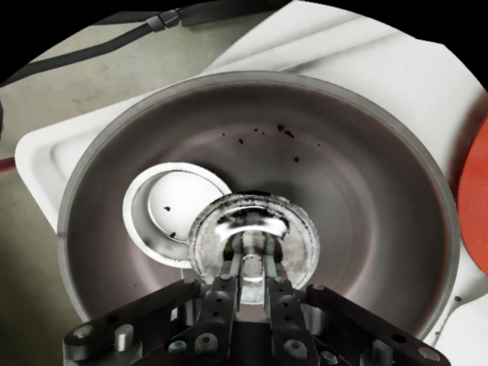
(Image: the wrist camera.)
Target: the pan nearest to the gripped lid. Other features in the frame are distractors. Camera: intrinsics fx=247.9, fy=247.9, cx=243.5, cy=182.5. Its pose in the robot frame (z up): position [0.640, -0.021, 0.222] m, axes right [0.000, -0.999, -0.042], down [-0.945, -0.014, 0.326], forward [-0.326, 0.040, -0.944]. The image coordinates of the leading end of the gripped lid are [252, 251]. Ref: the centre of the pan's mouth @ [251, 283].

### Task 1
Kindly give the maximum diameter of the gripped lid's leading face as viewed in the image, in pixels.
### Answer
132
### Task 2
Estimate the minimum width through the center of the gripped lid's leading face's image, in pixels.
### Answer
113
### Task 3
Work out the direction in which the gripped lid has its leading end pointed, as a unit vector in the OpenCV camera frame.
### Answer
[0.04, -0.33, 0.94]
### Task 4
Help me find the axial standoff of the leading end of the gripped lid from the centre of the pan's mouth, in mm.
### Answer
3.5
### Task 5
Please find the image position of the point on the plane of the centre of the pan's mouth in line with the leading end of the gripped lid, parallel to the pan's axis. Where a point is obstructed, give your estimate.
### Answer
[252, 248]
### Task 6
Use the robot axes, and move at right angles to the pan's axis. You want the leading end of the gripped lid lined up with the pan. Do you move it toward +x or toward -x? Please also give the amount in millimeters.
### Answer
32.5 mm -x
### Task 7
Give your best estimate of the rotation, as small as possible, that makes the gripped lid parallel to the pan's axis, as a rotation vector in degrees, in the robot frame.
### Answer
[0, 0, 0]
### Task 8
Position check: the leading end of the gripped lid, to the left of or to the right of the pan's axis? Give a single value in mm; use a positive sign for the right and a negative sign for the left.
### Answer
0.2
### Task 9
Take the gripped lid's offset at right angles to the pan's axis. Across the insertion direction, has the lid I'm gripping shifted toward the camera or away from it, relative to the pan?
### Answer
It has shifted toward the camera.
